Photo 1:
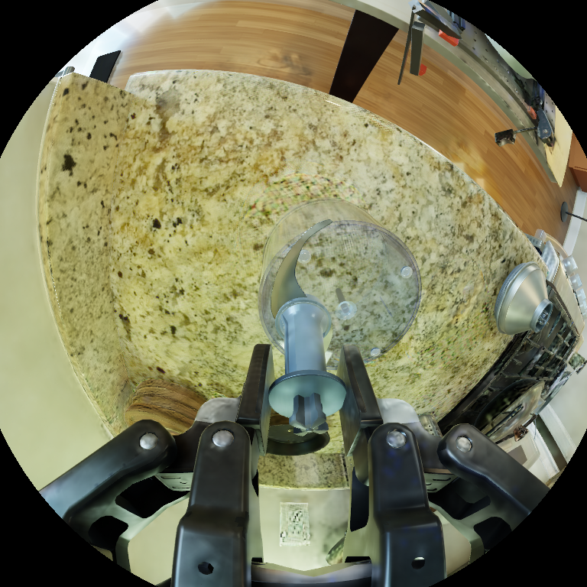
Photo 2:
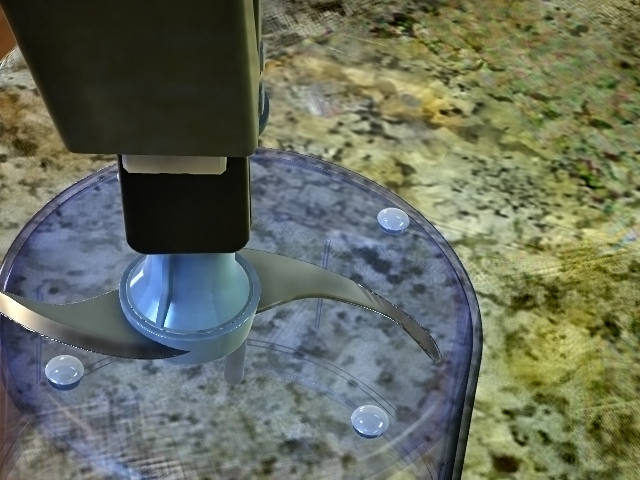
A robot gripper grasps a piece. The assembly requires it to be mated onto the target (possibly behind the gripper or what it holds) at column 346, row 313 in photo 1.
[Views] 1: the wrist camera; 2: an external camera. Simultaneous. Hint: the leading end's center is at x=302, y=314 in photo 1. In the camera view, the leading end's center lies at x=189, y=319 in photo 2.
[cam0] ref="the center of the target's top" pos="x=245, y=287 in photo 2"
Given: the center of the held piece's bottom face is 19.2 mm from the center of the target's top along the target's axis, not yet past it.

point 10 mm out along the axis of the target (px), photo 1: x=350, y=322
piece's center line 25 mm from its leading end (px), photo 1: x=304, y=343
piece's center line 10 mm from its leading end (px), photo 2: x=190, y=285
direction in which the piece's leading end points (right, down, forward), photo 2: [-0.08, 0.72, 0.68]
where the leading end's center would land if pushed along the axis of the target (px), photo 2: x=185, y=380
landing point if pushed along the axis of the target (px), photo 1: x=301, y=297

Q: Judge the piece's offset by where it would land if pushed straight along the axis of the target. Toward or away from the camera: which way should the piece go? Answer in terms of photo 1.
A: Away from the camera

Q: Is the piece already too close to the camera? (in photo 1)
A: Yes

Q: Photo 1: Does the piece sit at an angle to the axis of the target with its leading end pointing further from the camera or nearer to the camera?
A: further

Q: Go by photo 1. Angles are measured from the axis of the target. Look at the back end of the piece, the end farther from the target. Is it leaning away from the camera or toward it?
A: Toward it

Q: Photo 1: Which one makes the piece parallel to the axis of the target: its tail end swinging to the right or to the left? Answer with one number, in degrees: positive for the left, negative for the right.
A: -1
